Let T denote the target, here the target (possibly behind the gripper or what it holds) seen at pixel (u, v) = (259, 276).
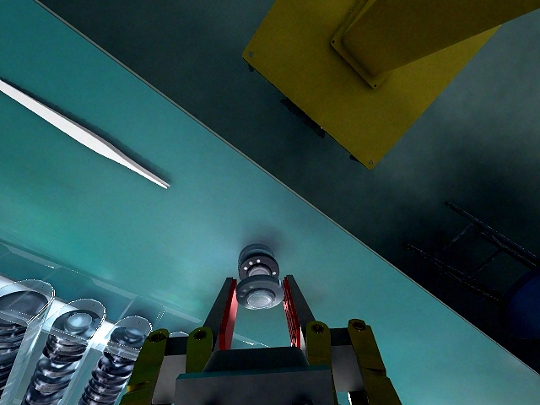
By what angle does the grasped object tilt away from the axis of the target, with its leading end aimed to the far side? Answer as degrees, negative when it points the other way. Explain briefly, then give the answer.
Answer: Leading end at x=260, y=289
10 mm back along its center line: x=260, y=302
If it were straight, that would be at x=260, y=299
The difference has a component of 2.7 px to the far side
At about 1.12 px/mm, that's 2.7 / 1.12 = 2.4 mm
Its back end leans asin(2.4 / 10) = 14° that way, so its leading end points to the near side
Answer: -14
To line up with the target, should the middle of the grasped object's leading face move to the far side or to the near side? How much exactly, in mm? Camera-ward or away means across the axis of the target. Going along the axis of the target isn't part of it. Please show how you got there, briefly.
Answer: Leading end at x=260, y=289, target at x=259, y=276
Gap along the axis ≈ 23.3 mm
Pushed straight on, it lands at x=259, y=270
Its miss has a component of 6.6 px to the near side
Scale that way ≈ 0.97 px/mm
Offset = 6.6 / 0.97 = 6.8 mm
Answer: far side, 6.8 mm
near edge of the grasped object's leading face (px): x=259, y=273
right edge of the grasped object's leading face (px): x=284, y=288
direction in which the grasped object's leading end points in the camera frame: [-0.07, -0.54, 0.84]
